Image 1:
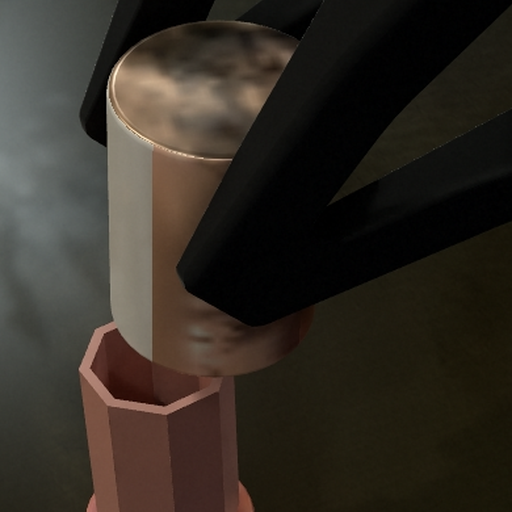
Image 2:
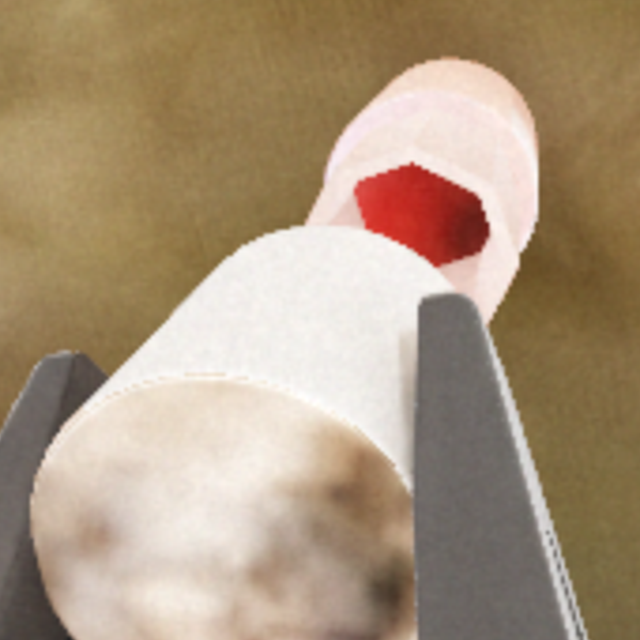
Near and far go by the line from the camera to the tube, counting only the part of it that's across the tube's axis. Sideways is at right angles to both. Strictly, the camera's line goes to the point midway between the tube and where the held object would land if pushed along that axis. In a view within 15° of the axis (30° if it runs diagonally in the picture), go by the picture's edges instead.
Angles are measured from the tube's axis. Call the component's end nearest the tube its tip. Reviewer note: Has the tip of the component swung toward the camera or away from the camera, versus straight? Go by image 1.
The tip has swung 2° away from the camera.
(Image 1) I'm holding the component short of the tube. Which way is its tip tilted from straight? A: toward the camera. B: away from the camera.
B
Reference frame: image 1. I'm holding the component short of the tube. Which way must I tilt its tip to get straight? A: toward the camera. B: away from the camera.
A
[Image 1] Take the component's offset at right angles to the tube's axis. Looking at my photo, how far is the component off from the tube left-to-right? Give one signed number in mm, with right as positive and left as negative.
+7.9 mm
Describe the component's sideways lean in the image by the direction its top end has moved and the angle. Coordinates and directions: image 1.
Right, 4°
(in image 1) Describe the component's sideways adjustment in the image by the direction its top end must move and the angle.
Left, 4°
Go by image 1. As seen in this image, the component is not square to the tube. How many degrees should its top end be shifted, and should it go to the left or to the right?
4 degrees, to the left
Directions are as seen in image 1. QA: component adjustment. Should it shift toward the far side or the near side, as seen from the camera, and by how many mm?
Far side, 4.0 mm
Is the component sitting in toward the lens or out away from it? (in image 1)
in
